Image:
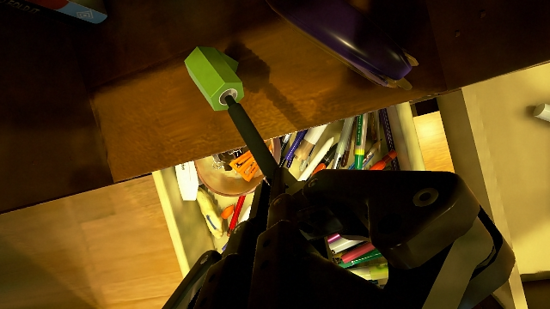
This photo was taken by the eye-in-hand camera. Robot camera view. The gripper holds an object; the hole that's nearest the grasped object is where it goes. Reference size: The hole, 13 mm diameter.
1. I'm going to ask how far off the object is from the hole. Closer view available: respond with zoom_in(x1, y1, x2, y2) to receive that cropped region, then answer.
zoom_in(180, 60, 280, 160)
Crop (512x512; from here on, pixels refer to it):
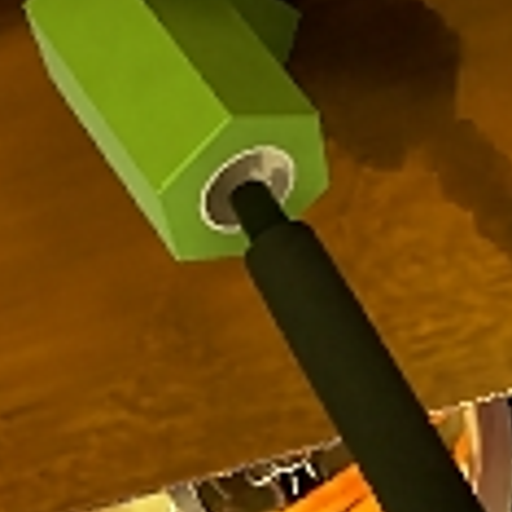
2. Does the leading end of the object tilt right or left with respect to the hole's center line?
right
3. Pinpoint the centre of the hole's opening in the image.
(248, 190)
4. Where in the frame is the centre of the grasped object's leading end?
(247, 194)
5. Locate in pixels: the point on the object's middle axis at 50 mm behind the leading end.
(420, 488)
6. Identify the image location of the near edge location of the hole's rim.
(229, 164)
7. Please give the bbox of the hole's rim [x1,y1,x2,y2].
[205, 151, 290, 227]
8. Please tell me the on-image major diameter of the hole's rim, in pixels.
96 px
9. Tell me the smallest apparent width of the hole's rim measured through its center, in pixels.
62 px
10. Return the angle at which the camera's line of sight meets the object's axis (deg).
52°
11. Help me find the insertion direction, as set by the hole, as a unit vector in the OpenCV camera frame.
[-0.55, -0.73, 0.40]
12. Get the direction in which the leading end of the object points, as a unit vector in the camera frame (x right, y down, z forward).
[-0.48, -0.78, 0.39]
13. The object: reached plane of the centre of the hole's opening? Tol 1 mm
yes
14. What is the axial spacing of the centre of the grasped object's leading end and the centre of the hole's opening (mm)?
0.5 mm
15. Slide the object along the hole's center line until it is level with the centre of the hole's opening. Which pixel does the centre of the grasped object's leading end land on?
(245, 191)
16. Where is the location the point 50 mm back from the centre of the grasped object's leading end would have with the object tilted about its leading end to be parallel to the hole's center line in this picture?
(449, 467)
